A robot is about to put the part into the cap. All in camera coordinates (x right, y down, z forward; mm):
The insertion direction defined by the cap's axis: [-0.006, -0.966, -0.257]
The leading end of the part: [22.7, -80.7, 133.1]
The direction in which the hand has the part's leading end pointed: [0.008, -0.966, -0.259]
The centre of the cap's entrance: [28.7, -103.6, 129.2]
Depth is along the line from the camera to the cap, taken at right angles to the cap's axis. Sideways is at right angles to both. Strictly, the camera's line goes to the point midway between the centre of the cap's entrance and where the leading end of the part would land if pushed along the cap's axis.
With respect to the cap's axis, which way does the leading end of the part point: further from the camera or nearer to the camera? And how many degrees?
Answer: 0.0°

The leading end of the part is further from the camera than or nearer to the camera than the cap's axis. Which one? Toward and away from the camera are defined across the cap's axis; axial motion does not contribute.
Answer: Nearer

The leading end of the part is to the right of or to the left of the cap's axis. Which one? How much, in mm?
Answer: 5.7 mm left

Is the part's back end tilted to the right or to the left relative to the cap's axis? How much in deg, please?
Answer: 0.8° left
